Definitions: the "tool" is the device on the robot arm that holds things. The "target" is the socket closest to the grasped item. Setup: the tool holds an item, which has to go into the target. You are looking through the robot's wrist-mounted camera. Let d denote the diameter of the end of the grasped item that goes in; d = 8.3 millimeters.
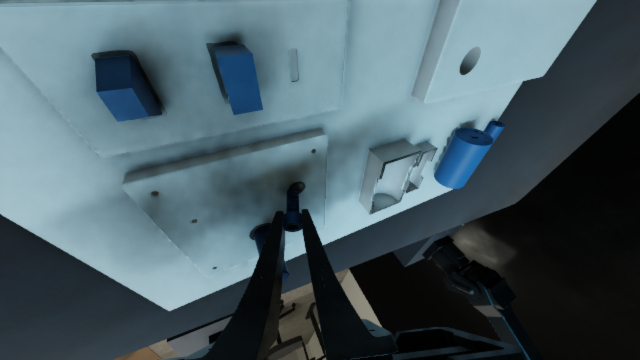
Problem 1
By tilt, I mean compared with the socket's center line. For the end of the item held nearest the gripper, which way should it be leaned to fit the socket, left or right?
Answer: right
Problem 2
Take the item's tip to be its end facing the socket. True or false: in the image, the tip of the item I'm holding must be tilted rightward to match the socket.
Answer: False
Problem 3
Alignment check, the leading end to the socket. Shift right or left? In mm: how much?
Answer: 3.9 mm right
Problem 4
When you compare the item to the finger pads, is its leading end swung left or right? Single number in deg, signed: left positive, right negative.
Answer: 0
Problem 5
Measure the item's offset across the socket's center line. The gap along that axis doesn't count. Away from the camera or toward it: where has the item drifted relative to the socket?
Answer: Toward it
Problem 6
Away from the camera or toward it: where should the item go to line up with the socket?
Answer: Away from it
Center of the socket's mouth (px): [297, 188]
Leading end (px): [292, 191]
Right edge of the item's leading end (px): [298, 190]
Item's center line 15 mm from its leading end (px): [292, 209]
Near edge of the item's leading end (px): [290, 187]
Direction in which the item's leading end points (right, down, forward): [-0.09, -0.77, 0.63]
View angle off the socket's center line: 48 degrees
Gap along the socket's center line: 3.3 mm
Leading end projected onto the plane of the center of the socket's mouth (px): [291, 188]
